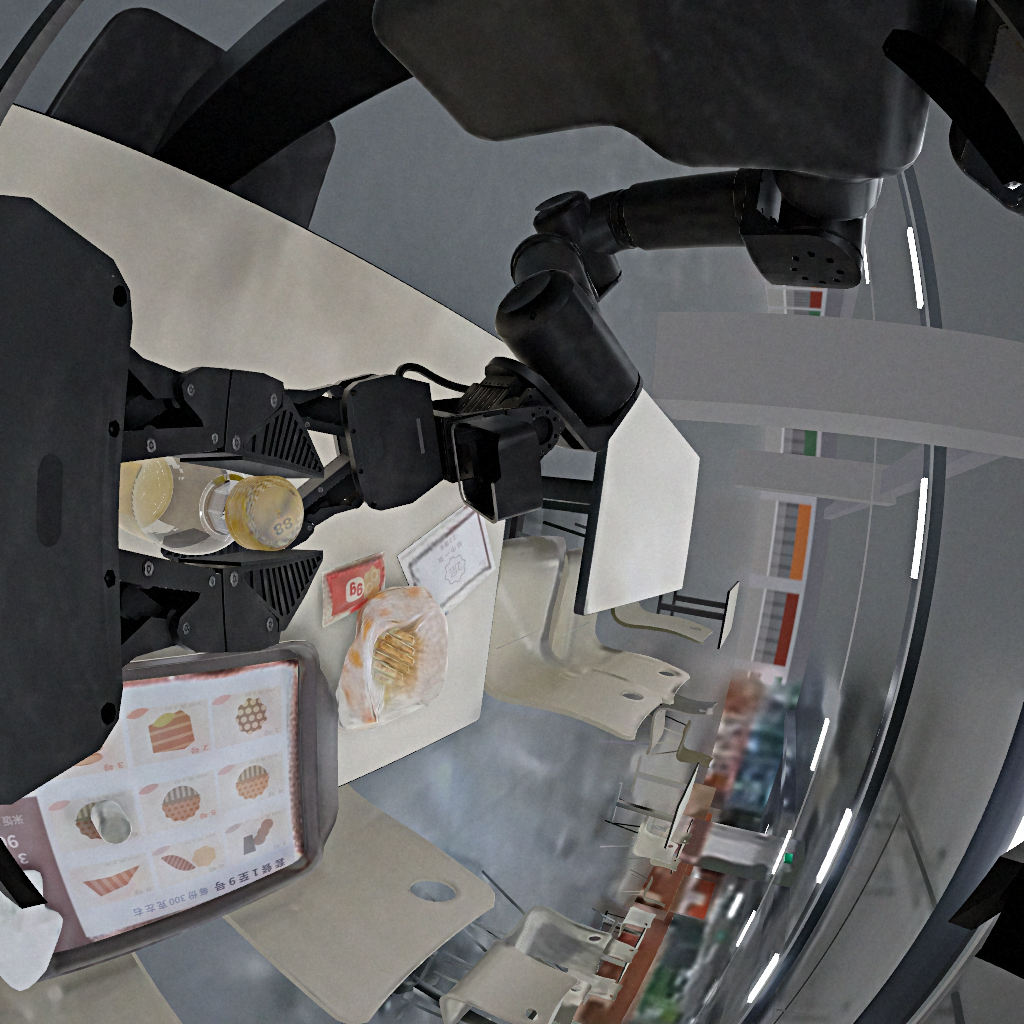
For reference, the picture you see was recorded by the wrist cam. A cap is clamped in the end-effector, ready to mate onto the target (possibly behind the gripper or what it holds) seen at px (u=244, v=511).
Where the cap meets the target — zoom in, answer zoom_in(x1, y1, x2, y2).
zoom_in(180, 450, 300, 570)
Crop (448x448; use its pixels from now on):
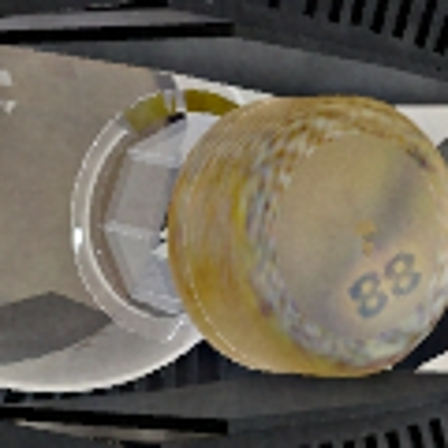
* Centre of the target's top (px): [239, 229]
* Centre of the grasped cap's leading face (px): [279, 234]
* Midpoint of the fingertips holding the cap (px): [424, 238]
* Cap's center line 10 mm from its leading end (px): [326, 235]
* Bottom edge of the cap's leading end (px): [261, 370]
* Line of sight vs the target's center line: 30 degrees
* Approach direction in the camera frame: [-0.86, -0.10, 0.50]
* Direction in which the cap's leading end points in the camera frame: [-0.88, -0.01, 0.48]
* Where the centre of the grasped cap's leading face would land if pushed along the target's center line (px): [222, 223]
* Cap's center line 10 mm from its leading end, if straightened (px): [324, 243]

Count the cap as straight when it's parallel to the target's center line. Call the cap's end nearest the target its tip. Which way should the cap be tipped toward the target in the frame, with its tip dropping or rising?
rising

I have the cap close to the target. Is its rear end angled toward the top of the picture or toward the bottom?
Top

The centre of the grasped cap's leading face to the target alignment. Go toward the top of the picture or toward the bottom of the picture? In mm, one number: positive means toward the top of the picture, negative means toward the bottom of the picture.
0

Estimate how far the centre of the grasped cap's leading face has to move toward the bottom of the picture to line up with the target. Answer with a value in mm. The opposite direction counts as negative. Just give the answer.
0

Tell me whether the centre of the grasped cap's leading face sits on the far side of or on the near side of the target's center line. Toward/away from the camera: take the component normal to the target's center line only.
Near side

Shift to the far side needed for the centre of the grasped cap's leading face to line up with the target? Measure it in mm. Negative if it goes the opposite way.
2
